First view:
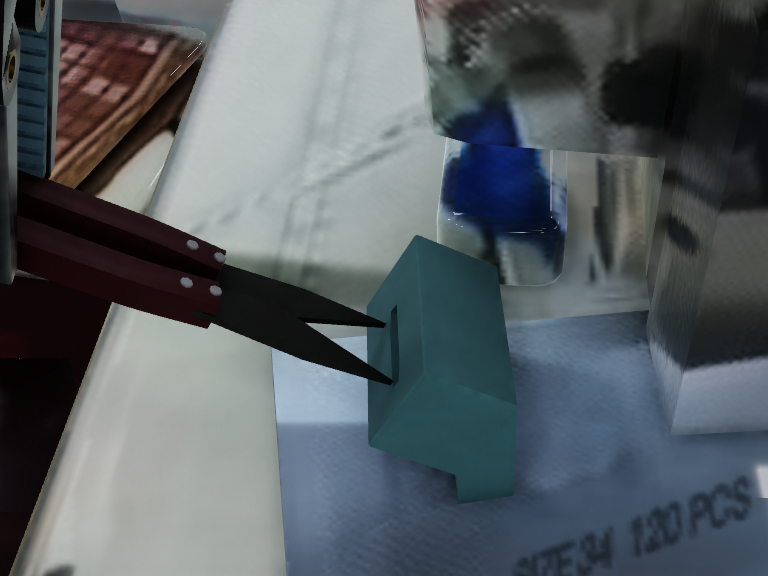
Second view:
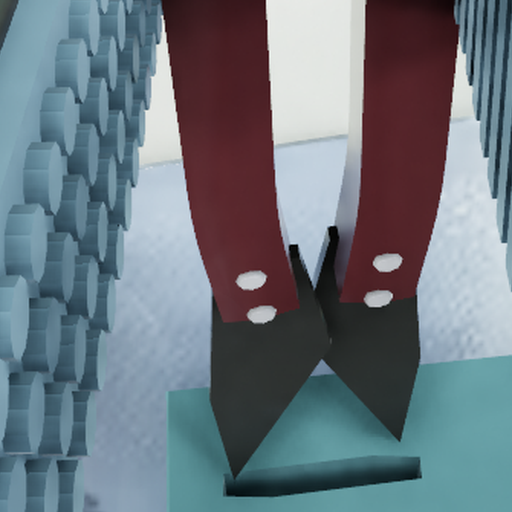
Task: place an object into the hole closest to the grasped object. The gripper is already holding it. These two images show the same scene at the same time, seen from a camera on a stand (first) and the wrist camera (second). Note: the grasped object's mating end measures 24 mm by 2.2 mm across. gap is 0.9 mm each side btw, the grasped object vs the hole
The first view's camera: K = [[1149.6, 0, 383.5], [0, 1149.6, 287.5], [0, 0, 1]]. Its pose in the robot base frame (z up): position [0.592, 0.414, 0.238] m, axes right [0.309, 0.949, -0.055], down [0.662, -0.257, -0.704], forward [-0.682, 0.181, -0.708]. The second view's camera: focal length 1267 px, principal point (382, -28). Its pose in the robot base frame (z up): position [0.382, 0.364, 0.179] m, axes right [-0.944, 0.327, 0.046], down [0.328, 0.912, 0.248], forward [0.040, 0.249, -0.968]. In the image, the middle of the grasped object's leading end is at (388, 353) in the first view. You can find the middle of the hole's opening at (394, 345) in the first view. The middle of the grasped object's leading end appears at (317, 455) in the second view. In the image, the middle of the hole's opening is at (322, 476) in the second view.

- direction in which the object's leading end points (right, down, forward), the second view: [-0.03, 0.71, 0.70]

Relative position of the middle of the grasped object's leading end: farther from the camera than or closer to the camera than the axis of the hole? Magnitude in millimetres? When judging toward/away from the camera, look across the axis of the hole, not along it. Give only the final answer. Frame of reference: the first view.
farther, 1.4 mm
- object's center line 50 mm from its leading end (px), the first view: (189, 281)
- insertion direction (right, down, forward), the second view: [-0.02, 0.71, 0.71]
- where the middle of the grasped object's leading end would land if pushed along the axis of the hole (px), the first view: (389, 353)

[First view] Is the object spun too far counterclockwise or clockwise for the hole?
Counterclockwise

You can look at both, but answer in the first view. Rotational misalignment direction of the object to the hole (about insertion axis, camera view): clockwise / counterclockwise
counterclockwise

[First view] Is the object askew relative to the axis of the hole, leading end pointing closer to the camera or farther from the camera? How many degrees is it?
closer, 1°
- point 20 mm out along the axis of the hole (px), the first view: (317, 316)
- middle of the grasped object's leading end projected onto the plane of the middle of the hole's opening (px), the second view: (317, 455)

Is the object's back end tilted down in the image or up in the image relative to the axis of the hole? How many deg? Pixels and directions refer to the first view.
0°
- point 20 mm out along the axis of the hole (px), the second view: (321, 404)

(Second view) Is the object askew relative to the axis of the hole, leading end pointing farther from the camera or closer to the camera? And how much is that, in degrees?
0°

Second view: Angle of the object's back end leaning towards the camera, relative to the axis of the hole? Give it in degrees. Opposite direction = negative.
0
